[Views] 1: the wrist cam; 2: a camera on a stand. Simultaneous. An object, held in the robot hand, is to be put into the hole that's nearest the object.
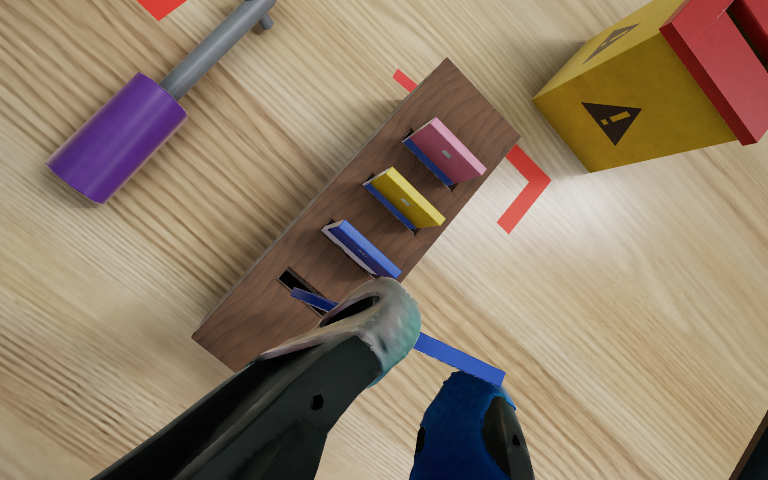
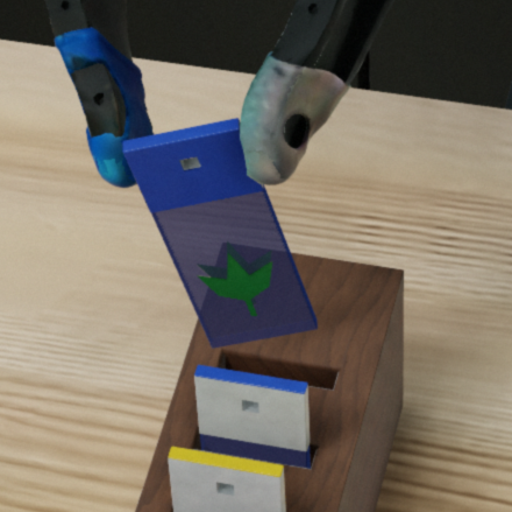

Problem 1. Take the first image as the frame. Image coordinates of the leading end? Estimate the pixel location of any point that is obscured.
(324, 305)
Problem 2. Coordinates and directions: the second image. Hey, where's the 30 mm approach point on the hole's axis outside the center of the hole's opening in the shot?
(274, 288)
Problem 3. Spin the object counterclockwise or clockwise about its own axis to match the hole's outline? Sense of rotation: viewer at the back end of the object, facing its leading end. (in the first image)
Clockwise
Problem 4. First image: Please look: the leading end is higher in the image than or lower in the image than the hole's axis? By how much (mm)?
Lower, 1.4 mm
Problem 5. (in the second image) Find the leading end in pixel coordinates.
(264, 334)
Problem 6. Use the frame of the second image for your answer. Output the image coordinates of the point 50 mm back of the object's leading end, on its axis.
(210, 206)
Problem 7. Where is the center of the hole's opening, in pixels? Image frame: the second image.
(278, 369)
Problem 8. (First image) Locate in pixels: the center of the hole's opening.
(311, 298)
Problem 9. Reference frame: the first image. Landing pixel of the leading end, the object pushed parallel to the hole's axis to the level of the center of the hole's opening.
(318, 301)
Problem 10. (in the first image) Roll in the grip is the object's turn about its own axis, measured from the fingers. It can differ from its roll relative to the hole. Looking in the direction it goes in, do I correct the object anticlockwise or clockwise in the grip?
clockwise
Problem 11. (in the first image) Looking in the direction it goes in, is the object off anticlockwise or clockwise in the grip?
anticlockwise
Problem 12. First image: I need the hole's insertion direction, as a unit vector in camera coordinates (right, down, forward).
[-0.28, 0.02, 0.96]
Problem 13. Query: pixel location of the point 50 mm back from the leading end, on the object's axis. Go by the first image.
(396, 334)
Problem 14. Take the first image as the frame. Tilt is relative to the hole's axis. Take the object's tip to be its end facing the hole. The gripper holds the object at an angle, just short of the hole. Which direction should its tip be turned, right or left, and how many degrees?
Right, 12 degrees
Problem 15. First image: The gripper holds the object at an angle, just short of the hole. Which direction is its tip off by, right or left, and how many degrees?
Left, 12 degrees
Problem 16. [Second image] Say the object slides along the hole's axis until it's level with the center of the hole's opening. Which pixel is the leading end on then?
(266, 369)
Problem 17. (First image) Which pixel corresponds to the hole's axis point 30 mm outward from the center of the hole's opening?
(324, 307)
